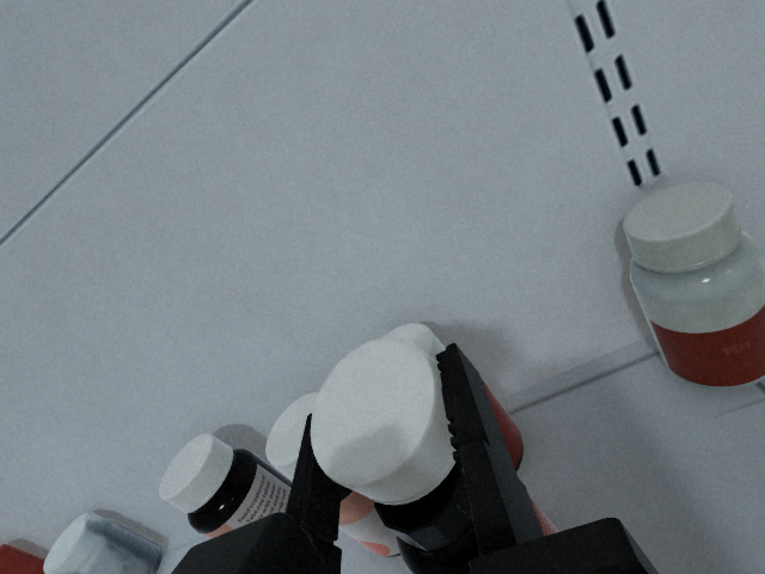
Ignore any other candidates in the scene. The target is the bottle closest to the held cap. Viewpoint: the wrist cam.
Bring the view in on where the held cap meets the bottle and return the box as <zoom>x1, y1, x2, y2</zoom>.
<zoom>260, 214, 620, 574</zoom>
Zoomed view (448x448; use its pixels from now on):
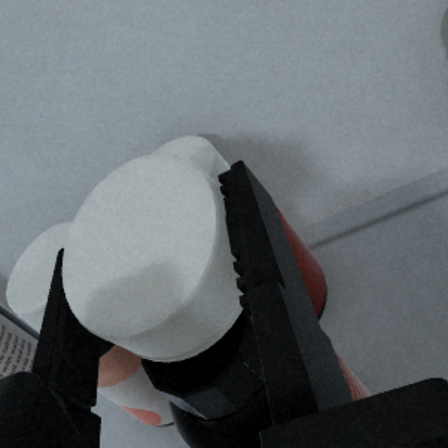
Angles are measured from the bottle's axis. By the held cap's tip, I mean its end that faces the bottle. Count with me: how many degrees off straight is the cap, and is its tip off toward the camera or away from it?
10 degrees, away from the camera.
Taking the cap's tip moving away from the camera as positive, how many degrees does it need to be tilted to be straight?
-10°
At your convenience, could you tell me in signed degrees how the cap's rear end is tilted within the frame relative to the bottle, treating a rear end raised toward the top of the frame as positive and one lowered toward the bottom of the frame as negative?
-8°
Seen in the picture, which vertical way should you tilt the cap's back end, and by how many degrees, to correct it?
Up, 8°
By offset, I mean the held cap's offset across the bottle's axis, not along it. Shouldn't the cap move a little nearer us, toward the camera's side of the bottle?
No
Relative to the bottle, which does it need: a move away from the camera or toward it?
away
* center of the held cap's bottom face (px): [174, 262]
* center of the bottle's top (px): [192, 327]
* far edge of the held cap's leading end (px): [125, 221]
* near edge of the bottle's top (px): [232, 368]
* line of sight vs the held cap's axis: 38°
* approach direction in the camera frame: [0.56, 0.70, 0.45]
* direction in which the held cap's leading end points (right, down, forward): [0.56, 0.55, 0.62]
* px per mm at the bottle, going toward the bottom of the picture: 3.2
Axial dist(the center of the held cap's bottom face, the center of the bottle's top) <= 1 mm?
no
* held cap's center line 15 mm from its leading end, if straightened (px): [142, 230]
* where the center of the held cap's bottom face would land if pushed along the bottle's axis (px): [243, 331]
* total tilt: 13°
